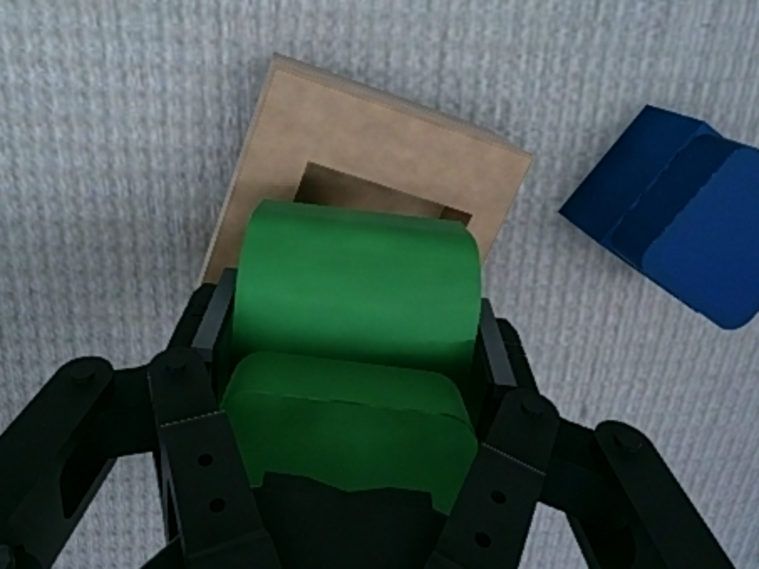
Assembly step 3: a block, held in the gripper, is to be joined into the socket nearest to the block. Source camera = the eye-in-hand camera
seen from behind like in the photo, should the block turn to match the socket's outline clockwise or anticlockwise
clockwise
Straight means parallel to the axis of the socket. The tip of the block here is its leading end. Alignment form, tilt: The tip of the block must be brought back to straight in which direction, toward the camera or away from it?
The tip must be brought back 11° toward the camera.
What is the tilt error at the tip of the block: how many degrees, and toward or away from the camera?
11° away from the camera
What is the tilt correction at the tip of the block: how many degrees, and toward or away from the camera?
11° toward the camera
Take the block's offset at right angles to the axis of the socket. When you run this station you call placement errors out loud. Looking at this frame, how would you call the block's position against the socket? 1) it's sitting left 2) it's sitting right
1
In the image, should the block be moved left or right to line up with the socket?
Right
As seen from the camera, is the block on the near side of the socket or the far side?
near
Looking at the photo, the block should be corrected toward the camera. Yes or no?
No
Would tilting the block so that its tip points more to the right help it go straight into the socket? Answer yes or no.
no
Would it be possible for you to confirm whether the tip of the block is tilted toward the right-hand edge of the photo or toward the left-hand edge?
It is tilted toward the right-hand edge.
